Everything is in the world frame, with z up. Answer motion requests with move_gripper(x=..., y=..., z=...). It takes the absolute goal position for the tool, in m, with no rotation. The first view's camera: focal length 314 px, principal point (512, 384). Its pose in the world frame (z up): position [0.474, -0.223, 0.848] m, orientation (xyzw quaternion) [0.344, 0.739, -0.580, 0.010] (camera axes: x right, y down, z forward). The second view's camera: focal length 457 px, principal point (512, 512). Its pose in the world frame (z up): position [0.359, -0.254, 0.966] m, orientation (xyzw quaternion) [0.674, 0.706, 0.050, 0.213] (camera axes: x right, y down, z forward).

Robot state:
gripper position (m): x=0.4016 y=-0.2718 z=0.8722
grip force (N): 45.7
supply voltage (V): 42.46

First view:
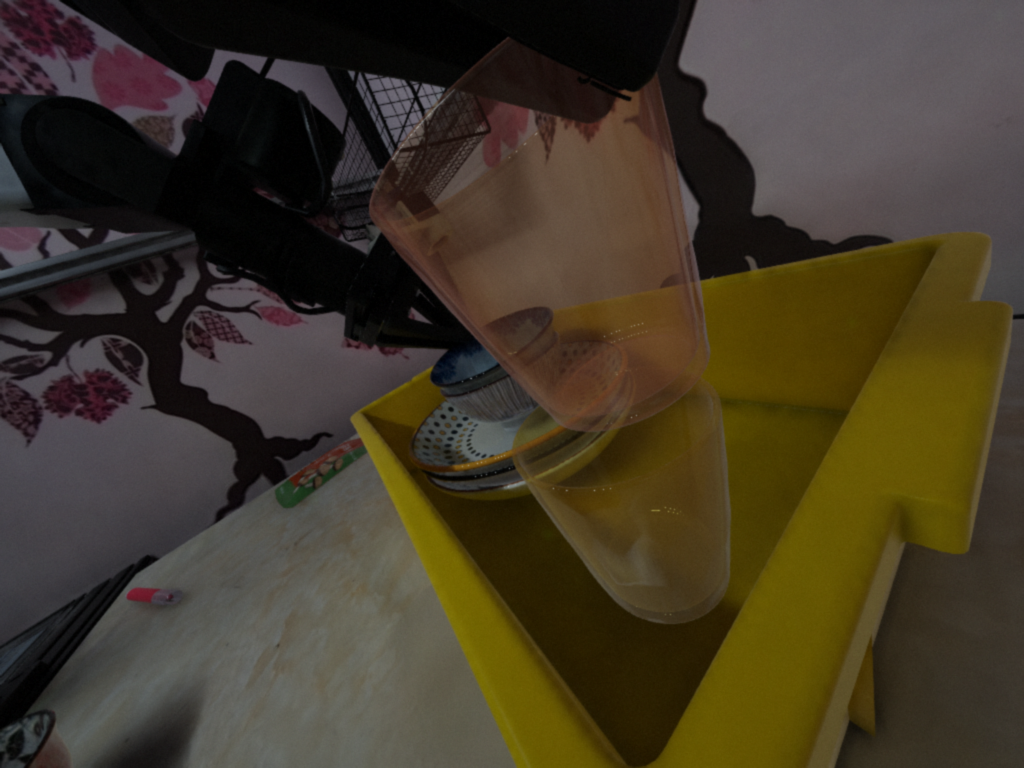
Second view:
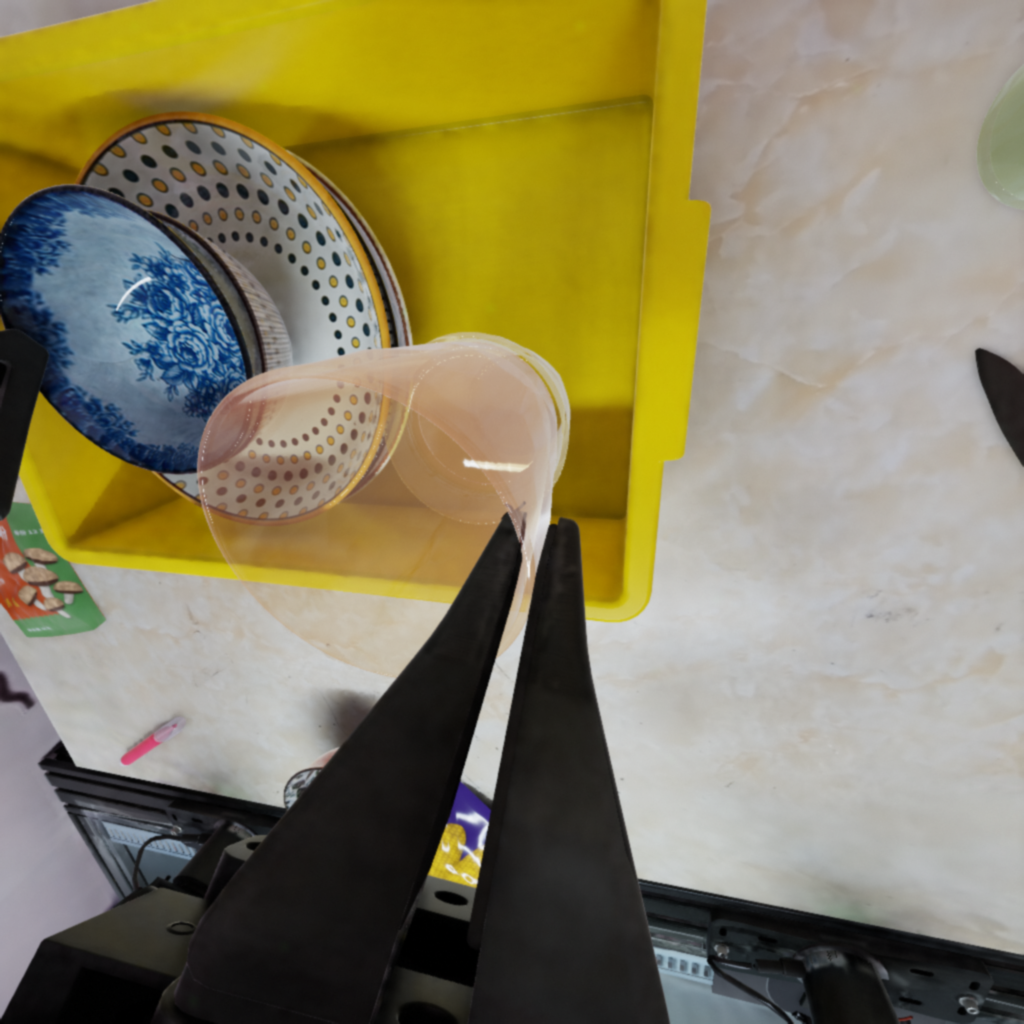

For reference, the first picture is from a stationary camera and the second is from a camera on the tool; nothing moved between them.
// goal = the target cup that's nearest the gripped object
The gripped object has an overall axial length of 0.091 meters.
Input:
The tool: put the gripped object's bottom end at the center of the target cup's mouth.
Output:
move_gripper(x=0.4100, y=-0.2808, z=0.8573)
